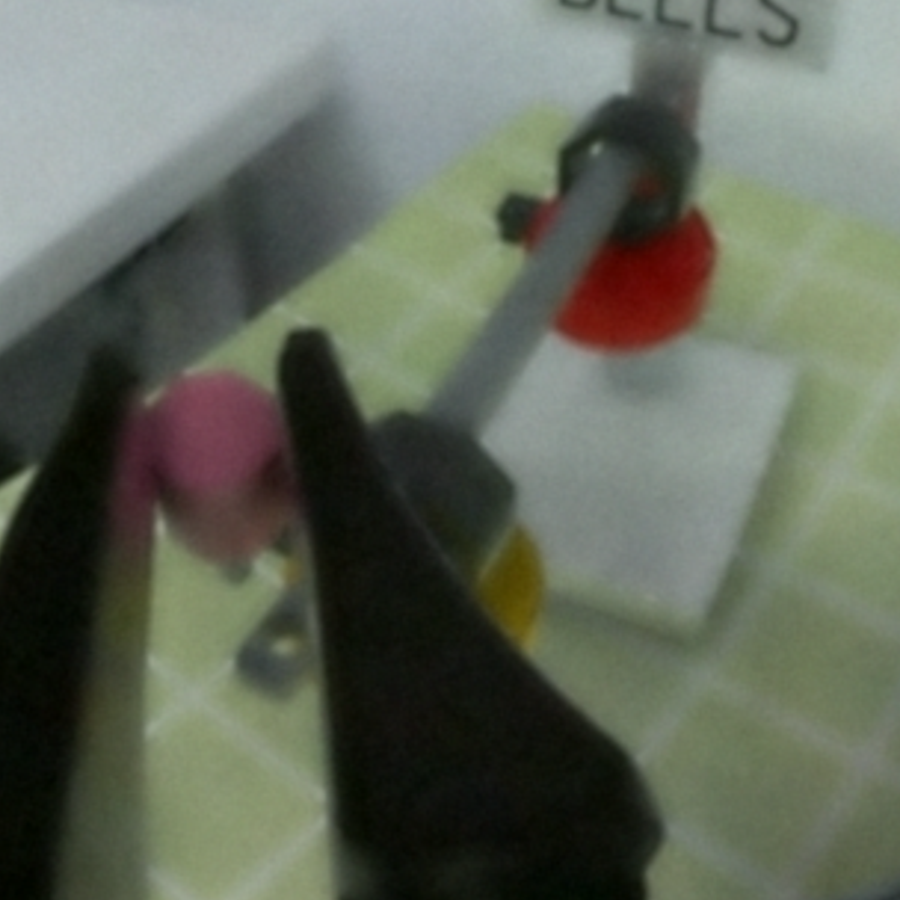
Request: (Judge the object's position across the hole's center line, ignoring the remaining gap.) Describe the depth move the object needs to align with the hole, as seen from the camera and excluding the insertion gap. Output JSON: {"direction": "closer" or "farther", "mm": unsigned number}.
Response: {"direction": "closer", "mm": 8.9}
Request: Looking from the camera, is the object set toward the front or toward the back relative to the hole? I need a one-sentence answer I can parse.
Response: It is set toward the back.
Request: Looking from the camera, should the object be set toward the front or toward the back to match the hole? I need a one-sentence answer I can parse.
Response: It should be set toward the front.
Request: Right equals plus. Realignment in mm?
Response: 5.6 mm
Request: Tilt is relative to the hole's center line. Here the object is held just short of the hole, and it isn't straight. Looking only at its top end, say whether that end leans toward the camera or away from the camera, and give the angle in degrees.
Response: Toward the camera, 14.7°
